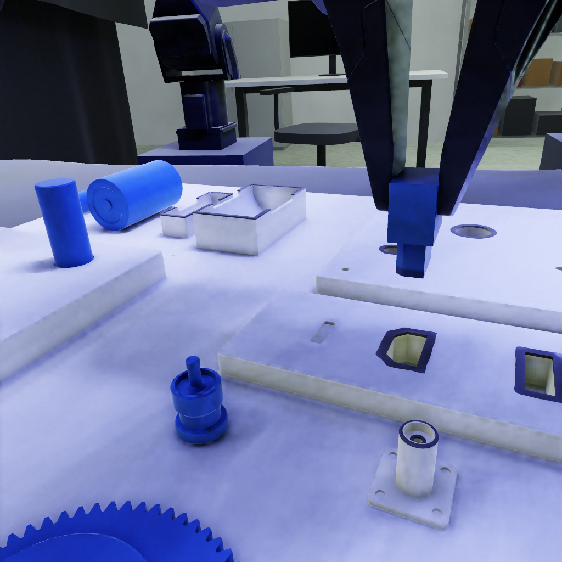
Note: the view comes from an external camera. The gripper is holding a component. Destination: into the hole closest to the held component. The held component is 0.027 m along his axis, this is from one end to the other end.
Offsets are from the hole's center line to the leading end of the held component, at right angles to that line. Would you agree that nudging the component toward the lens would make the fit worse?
No
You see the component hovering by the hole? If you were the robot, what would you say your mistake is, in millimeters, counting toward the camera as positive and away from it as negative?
-3 mm
